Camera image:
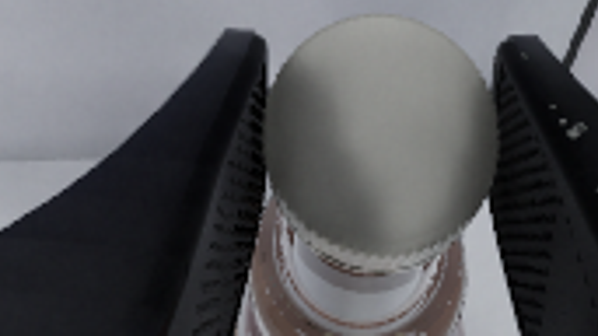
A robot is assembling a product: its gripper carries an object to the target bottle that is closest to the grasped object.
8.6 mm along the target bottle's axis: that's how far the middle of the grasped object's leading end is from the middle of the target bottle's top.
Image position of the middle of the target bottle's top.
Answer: [366, 200]

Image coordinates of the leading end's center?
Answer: [376, 151]

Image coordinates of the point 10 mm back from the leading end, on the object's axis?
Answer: [379, 134]

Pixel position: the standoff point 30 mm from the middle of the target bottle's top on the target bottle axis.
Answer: [380, 104]

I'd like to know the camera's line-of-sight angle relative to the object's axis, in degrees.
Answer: 13°

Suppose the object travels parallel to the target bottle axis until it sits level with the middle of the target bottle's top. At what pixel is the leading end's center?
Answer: [372, 176]

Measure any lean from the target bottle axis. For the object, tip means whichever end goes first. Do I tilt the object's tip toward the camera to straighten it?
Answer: Yes.

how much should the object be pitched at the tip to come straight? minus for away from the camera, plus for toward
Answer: +12°

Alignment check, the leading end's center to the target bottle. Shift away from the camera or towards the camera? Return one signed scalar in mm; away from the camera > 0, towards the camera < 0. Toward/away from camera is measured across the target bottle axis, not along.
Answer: -3.8

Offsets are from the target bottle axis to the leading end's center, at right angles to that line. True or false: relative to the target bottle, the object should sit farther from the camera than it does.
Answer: False
